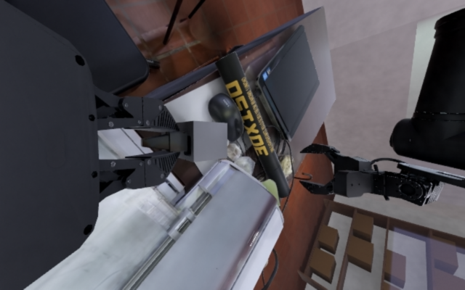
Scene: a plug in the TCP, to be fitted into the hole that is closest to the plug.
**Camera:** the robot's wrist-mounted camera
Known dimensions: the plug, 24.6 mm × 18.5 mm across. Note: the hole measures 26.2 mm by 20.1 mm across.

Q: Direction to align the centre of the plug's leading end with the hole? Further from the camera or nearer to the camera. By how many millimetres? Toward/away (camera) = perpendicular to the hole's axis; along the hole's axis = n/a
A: Can't tell exactly from this view: somewhere between 13.0 mm nearer and 1.0 mm nearer. I'd look again from closer, or from another side.

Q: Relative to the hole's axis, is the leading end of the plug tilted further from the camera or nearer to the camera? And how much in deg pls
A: Nearer, 4°

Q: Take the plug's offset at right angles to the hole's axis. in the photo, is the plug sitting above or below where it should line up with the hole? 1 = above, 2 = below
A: 1

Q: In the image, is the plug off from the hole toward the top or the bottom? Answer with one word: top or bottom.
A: top

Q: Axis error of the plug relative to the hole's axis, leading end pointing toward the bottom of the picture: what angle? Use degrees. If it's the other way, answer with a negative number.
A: 0
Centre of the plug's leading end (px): (184, 141)
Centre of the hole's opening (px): (187, 145)
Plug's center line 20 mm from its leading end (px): (168, 141)
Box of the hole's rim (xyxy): [183, 135, 191, 156]
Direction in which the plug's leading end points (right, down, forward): [0.78, -0.05, 0.63]
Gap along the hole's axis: 1.7 mm
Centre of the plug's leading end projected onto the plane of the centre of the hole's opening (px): (185, 141)
